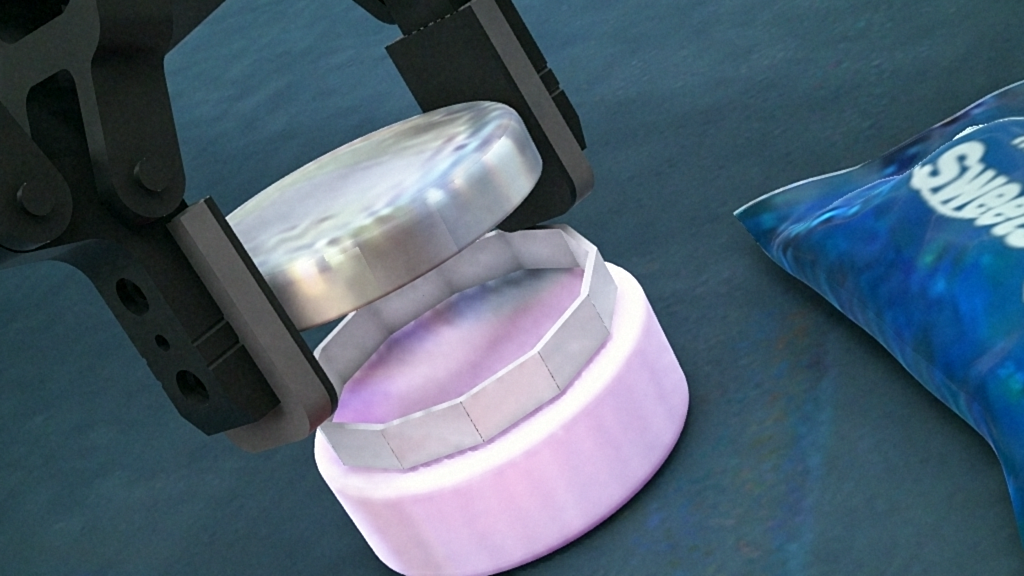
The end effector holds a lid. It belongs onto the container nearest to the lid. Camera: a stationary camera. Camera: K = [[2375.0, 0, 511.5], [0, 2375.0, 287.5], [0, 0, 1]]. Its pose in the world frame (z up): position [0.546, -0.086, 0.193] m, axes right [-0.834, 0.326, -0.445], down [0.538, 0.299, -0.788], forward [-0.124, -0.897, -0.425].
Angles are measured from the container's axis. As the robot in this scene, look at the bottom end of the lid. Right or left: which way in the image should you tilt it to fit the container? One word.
right
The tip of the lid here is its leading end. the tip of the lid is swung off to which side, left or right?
left
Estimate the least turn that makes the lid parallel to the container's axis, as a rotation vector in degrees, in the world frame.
[-8, 3, 0]
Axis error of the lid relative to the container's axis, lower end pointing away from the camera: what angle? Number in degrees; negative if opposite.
-8
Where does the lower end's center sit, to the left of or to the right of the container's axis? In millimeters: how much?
left, 4.2 mm
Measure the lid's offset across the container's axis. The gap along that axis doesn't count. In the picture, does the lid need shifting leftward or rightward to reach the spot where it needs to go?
It needs shifting rightward.
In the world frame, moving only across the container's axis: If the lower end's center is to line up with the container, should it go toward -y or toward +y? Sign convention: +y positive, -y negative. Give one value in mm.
0.8
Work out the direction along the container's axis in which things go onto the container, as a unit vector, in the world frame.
[0.00, 0.00, -1.00]
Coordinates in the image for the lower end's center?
(371, 247)
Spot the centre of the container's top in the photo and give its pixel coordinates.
(446, 322)
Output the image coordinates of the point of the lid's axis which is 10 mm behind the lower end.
(342, 192)
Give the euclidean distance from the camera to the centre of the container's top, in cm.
38.3 cm
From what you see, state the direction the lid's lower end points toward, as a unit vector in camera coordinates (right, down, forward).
[0.44, 0.85, 0.29]
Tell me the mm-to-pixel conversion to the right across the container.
6.2
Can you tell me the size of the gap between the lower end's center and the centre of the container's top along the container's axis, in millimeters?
17.8 mm
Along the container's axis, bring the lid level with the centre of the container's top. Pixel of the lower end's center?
(423, 335)
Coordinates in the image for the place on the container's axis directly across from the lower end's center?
(395, 234)
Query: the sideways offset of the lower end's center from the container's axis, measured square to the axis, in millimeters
4.2 mm
